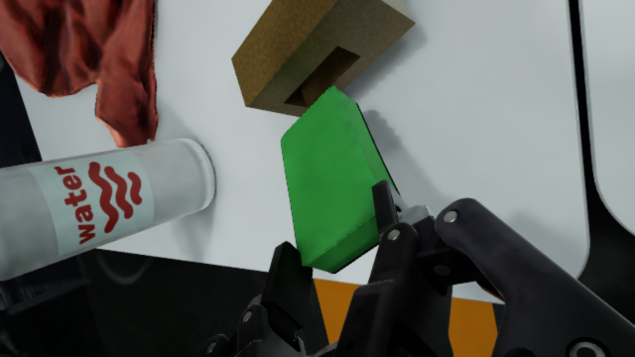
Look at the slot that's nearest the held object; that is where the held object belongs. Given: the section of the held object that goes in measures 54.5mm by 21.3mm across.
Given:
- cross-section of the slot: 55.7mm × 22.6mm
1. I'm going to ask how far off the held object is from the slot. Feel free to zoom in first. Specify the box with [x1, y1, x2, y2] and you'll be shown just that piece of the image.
[100, 20, 430, 350]
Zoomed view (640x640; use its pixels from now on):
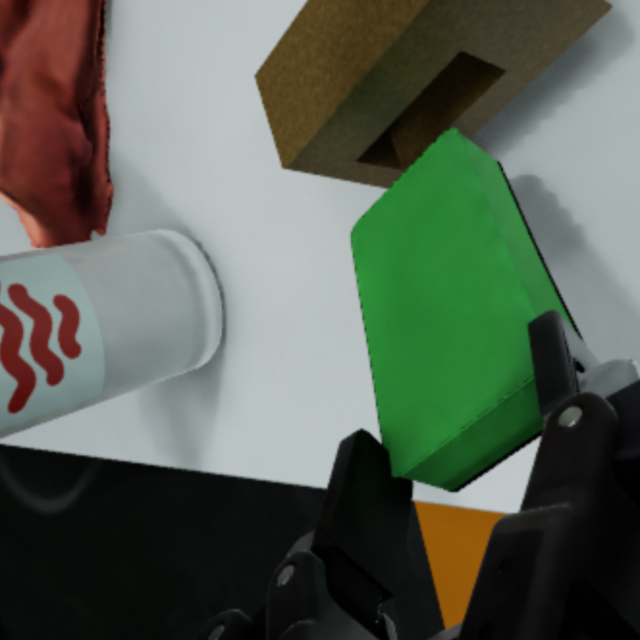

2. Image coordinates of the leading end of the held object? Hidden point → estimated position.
[420, 192]

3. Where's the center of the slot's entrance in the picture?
[428, 117]

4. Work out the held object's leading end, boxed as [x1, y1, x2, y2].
[352, 125, 492, 250]

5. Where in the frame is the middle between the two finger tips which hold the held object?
[464, 394]

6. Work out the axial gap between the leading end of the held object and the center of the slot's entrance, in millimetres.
18.5 mm

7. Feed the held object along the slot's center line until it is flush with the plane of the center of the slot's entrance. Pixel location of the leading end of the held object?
[404, 150]

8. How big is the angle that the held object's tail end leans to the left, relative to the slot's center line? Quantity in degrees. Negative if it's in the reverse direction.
2

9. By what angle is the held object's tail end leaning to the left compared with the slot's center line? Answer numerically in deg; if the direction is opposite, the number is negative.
2

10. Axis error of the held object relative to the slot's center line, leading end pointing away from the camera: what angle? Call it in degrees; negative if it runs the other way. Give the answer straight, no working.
24

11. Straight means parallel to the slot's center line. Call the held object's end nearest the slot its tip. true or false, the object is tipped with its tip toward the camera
false

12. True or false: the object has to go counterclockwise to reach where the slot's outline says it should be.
True.

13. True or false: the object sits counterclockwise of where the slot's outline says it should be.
False.

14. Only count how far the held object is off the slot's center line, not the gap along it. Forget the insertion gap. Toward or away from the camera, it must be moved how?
Toward the camera
